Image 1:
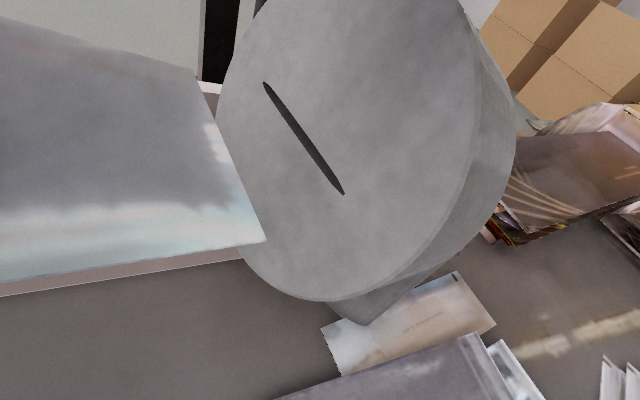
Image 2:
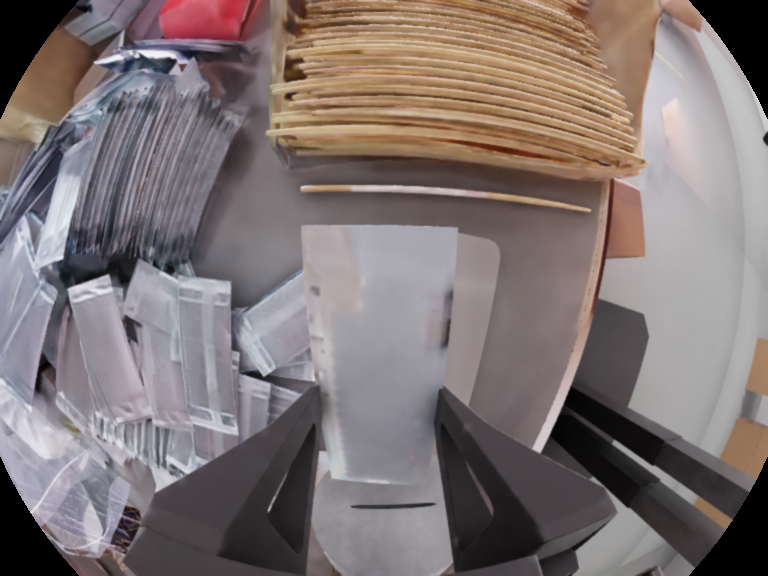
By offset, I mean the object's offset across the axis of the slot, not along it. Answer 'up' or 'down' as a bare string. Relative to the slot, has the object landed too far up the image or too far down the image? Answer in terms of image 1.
down
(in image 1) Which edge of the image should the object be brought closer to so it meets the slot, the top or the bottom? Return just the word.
top
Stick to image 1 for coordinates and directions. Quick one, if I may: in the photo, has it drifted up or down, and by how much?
Down, 7 mm
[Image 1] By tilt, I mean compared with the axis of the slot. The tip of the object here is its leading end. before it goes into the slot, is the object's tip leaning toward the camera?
yes
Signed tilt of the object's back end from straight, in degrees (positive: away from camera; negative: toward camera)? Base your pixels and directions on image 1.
+2°
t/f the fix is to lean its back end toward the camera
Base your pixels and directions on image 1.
true
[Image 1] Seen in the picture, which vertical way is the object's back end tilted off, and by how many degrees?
Down, 4°
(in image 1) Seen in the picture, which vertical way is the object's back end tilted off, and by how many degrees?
Down, 4°
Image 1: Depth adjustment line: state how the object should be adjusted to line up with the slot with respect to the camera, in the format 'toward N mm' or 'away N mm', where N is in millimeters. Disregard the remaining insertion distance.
away 6 mm
